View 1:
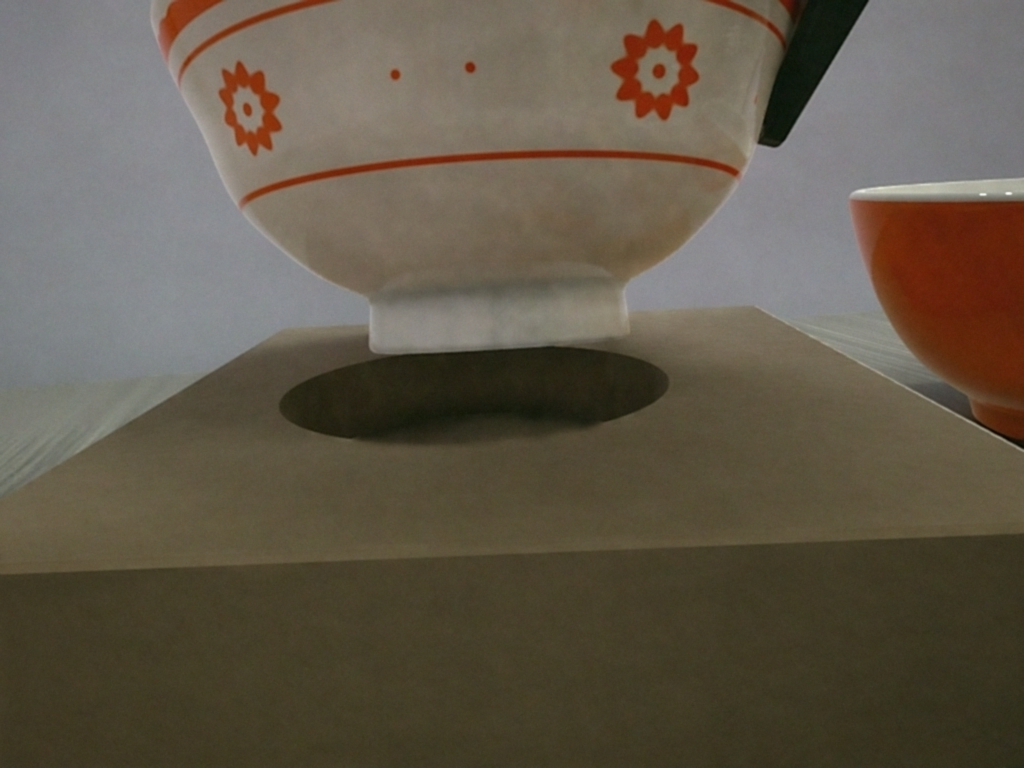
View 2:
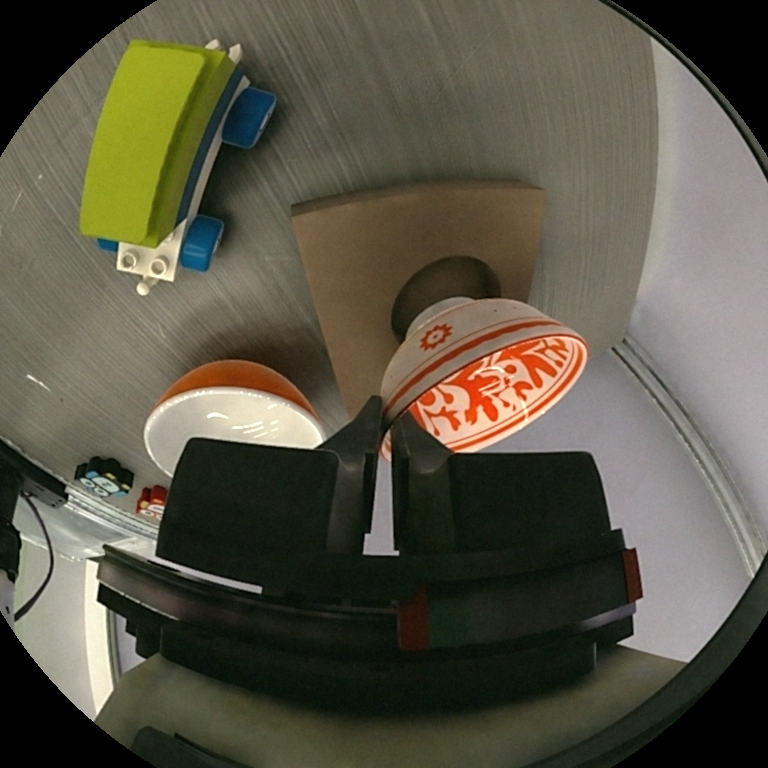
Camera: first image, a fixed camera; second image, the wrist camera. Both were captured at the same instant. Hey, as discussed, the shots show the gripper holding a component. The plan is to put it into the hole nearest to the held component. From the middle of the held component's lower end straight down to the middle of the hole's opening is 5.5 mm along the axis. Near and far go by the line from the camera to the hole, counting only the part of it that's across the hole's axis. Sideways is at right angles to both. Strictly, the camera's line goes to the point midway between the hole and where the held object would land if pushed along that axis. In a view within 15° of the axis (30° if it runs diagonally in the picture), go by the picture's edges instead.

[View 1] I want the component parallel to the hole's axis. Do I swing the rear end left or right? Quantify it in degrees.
0 degrees
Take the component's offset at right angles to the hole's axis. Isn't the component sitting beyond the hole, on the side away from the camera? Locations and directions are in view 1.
Yes
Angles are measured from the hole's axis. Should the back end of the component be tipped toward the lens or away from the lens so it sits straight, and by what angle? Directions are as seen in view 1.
Toward the lens, 10°
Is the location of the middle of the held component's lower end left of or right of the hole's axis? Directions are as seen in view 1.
right
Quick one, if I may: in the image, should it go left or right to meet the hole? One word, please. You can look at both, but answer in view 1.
left
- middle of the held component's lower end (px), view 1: [500, 345]
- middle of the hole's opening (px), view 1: [475, 383]
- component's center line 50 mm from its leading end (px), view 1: [484, 84]
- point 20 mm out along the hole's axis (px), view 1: [468, 277]
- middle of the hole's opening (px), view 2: [449, 311]
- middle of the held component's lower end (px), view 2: [445, 329]
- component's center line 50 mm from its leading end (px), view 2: [483, 399]
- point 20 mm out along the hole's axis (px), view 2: [464, 331]
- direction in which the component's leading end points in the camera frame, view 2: [-0.29, -0.80, 0.52]
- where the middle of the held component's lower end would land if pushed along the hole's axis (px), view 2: [441, 324]
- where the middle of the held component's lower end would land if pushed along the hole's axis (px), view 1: [501, 372]
